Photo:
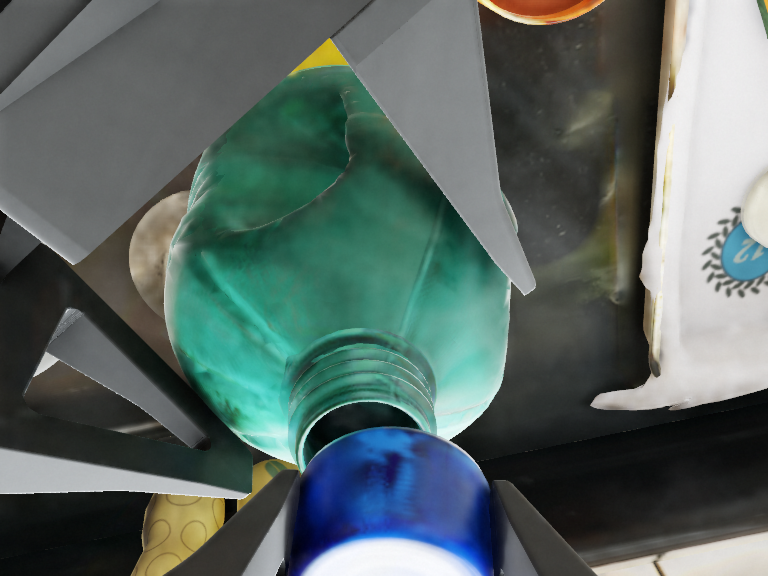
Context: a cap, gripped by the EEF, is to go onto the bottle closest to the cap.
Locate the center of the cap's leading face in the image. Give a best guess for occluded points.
(393, 497)
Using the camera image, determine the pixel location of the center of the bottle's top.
(364, 453)
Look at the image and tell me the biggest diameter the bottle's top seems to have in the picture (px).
139 px
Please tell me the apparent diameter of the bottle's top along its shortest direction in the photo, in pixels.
108 px
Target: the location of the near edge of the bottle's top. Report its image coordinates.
(357, 397)
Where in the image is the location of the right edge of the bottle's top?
(433, 444)
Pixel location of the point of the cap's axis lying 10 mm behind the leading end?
(391, 544)
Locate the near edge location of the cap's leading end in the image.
(385, 424)
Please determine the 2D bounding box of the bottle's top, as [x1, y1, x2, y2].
[294, 396, 433, 505]
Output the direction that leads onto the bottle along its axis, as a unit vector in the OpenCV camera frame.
[-0.09, -0.44, 0.89]
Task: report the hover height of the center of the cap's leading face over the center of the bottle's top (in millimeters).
12.0 mm
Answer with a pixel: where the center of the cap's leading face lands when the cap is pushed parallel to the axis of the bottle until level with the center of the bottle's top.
(387, 453)
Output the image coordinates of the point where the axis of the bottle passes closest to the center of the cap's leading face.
(369, 498)
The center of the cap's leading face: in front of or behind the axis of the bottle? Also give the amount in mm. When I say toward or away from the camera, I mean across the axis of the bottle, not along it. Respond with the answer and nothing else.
Behind, 0.6 mm
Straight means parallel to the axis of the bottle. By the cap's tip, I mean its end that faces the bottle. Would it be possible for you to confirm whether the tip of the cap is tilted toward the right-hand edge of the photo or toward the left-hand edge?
It is tilted toward the right-hand edge.
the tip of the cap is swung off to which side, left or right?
right
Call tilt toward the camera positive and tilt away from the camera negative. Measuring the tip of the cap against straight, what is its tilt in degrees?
+3°
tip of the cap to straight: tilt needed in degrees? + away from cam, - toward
+3°
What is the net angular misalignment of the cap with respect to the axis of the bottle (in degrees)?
8 degrees
